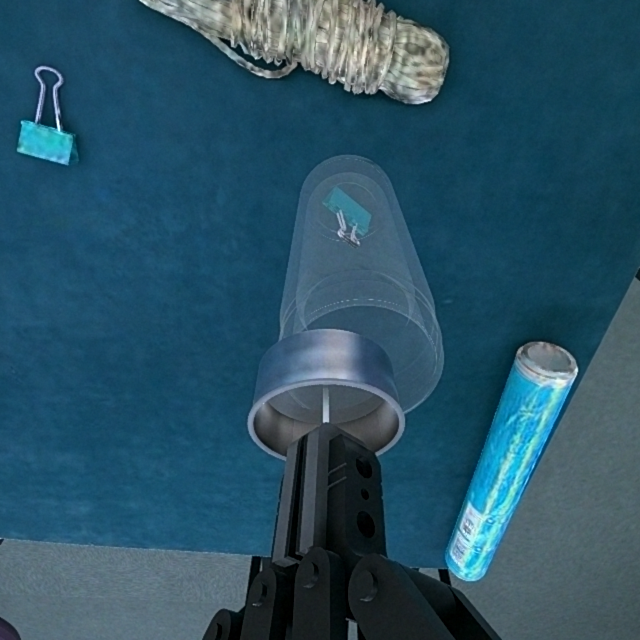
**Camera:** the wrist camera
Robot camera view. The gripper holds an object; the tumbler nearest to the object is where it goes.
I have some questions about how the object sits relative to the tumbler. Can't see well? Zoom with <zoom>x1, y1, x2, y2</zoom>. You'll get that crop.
<zoom>190, 180, 540, 530</zoom>
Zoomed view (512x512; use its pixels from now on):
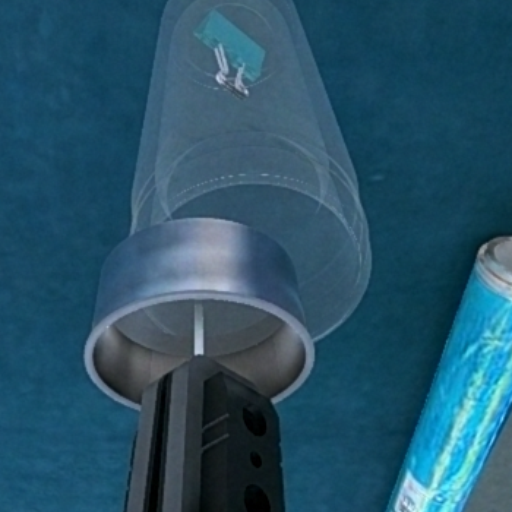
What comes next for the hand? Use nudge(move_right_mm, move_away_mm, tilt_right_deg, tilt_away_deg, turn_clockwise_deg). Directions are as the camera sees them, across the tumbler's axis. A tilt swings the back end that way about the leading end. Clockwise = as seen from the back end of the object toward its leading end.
nudge(12.9, 4.0, -1, -11, 0)
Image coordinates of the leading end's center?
[198, 285]
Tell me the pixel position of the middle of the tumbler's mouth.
[250, 275]
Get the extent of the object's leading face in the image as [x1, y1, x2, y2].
[100, 217, 296, 340]
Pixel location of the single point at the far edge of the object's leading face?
[202, 341]
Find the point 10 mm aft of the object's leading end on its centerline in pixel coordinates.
[198, 319]
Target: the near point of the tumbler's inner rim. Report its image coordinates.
[249, 184]
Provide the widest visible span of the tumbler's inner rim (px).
214
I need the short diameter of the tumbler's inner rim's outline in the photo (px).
165
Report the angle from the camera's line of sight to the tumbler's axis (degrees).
40
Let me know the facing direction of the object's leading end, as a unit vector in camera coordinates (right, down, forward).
[0.00, -0.70, 0.71]
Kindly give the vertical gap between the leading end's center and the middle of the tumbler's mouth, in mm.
8.2
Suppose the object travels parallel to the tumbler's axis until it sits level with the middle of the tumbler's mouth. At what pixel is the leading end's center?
[198, 264]
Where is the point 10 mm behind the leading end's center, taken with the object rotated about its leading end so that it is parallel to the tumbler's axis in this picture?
[197, 313]
